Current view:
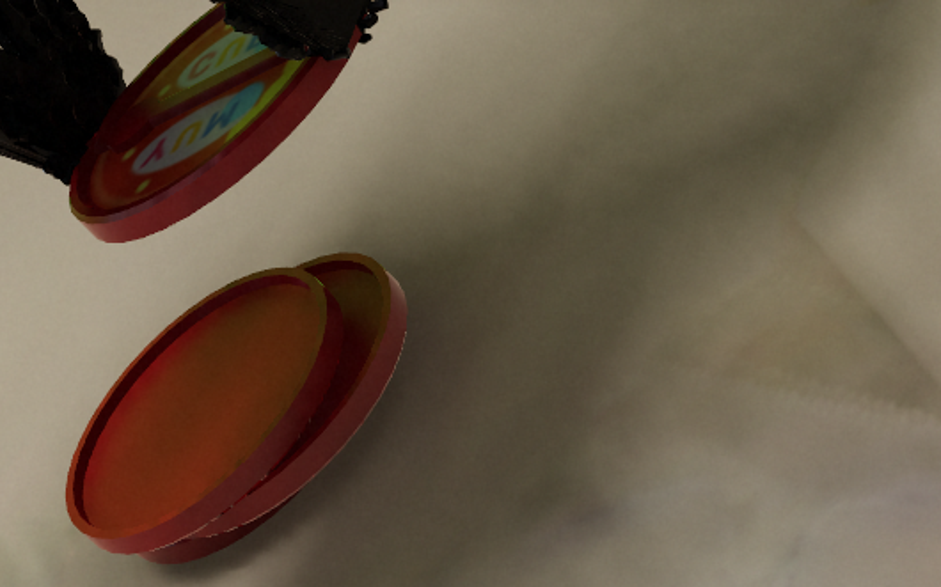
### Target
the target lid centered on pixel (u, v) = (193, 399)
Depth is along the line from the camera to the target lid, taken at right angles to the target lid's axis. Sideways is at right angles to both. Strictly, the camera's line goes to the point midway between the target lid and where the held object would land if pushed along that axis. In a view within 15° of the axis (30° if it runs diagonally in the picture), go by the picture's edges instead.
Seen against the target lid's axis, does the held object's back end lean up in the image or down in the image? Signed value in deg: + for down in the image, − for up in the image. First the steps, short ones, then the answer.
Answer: Leading end at [225, 107]
10 mm back along its center line: [177, 55]
If it were straight, that would be at [176, 58]
The difference has a component of 2.3 px up in the image
At about 7.45 px/mm, that's 2.3 / 7.45 = 0.3 mm
Its back end leans asin(0.3 / 10) = 2° that way, so its leading end points down in the image
=> -2

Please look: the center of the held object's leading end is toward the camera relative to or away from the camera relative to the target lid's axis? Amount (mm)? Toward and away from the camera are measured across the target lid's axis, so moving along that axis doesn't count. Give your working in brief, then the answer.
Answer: Leading end at [225, 107], target lid at [193, 399]
Gap along the axis ≈ 32.5 mm
Pushed straight on, it lands at [375, 260]
Its miss has a component of 33.2 px toward the camera
Scale that way ≈ 3.08 px/mm
Offset = 33.2 / 3.08 = 10.8 mm
=> 10.8 mm toward

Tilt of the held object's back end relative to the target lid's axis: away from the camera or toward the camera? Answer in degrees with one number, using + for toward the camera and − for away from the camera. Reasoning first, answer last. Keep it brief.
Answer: Leading end at [225, 107]
10 mm back along its center line: [177, 55]
If it were straight, that would be at [176, 58]
The difference has a component of 1.4 px away from the camera
At about 2.69 px/mm, that's 1.4 / 2.69 = 0.5 mm
Its back end leans asin(0.5 / 10) = 3° that way, so its leading end points toward the camera
=> -3

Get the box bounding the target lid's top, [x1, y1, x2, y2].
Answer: [68, 268, 326, 536]

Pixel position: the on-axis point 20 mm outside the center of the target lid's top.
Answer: [99, 312]

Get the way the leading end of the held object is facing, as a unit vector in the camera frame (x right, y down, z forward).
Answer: [0.61, 0.65, 0.45]

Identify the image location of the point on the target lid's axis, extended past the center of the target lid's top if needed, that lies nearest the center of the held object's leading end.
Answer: [39, 256]
